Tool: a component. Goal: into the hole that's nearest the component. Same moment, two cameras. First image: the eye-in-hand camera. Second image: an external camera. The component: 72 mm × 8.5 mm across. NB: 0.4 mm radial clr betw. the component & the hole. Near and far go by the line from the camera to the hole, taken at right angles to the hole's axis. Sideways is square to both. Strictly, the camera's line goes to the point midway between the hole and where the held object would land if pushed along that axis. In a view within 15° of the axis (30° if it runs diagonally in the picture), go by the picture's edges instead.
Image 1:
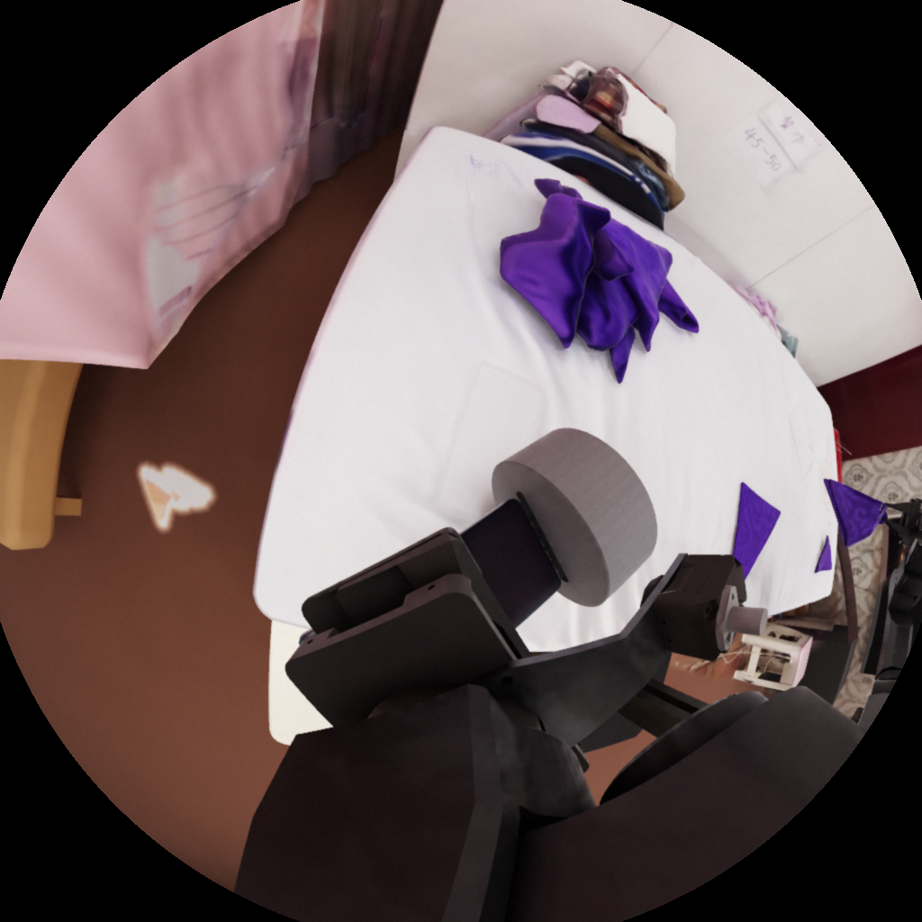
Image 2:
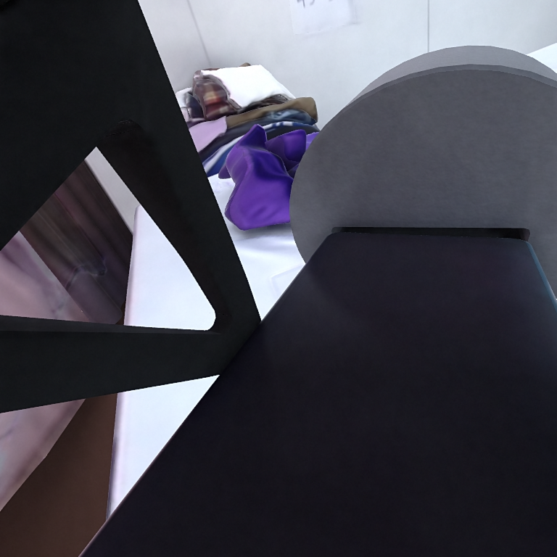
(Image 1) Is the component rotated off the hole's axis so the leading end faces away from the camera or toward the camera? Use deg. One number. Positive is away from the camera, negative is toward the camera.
8
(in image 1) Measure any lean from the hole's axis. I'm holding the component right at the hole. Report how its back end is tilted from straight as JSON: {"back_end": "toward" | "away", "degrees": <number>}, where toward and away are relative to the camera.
{"back_end": "toward", "degrees": 8}
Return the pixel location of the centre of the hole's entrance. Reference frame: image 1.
(543, 539)
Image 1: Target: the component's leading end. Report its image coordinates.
(538, 542)
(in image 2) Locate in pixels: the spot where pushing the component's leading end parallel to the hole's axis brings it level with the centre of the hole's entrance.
(415, 237)
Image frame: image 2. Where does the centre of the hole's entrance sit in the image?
(415, 237)
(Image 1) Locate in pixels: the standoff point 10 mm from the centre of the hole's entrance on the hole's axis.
(531, 547)
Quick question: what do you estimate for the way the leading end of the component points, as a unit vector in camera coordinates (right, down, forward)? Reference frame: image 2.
[0.45, -0.53, 0.72]
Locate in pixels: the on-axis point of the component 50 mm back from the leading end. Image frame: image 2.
(397, 319)
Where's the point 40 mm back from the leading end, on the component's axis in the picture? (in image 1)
(494, 579)
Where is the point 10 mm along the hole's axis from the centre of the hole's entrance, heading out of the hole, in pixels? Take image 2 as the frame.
(412, 250)
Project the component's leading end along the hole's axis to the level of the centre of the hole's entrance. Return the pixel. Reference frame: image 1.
(543, 539)
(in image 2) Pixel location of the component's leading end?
(414, 242)
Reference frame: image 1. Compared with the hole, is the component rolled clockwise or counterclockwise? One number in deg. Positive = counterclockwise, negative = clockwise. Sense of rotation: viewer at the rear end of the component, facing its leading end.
-1
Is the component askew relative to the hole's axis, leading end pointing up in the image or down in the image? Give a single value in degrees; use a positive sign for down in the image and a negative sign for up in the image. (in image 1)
-3
